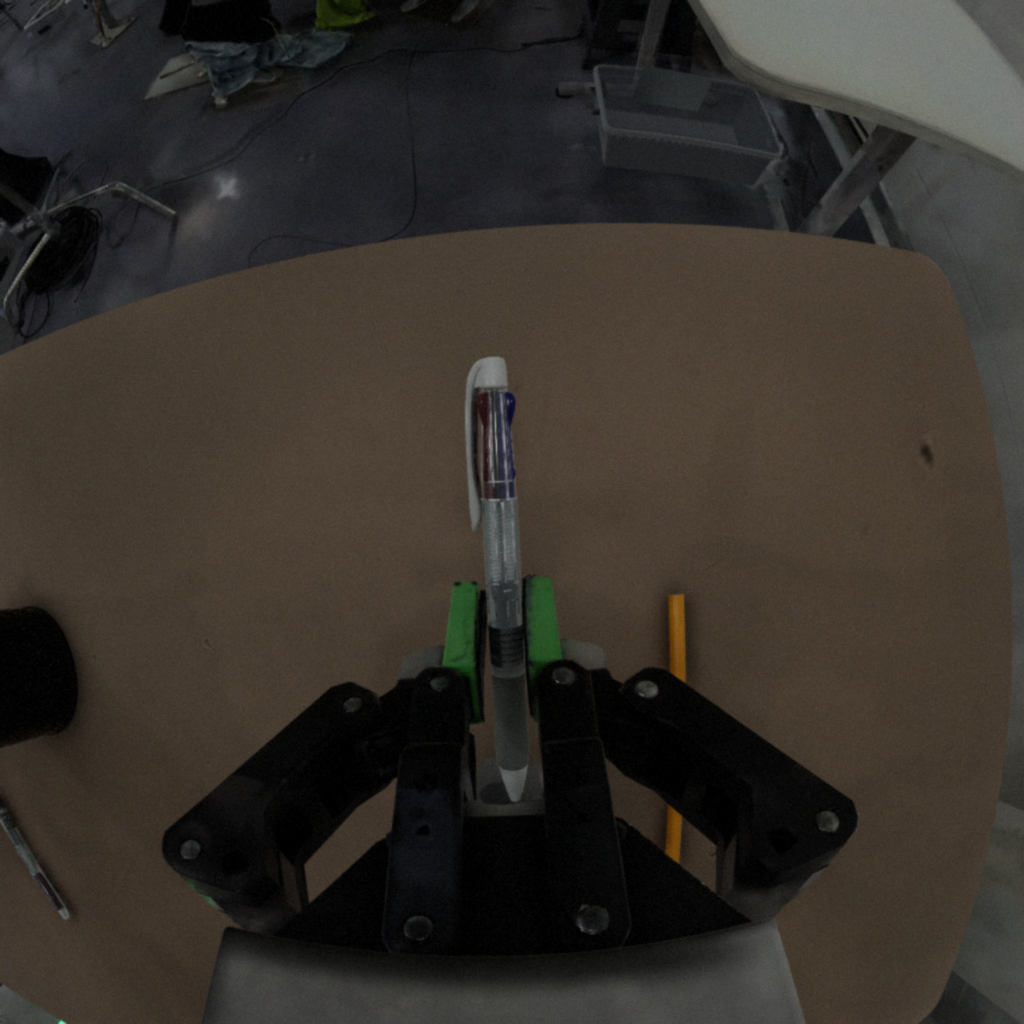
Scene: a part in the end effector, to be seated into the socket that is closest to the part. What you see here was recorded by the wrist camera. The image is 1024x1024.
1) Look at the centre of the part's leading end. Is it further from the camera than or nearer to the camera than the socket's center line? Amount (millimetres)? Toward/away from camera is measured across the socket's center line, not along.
4.4 mm nearer

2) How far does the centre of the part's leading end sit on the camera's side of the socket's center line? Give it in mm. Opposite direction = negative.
4.4

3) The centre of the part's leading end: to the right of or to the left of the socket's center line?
right

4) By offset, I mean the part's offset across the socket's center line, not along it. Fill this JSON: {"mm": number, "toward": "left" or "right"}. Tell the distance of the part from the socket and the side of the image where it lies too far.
{"mm": 4.5, "toward": "right"}

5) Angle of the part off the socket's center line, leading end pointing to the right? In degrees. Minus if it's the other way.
0

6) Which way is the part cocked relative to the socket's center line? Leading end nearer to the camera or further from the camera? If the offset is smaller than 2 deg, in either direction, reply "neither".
neither
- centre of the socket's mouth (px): [501, 793]
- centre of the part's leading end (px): [515, 799]
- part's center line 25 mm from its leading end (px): [512, 740]
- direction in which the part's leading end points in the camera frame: [0.05, 0.99, 0.12]

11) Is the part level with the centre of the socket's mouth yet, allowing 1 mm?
yes
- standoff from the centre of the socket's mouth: 0.4 mm
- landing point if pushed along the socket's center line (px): [515, 800]
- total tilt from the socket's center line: 1 deg
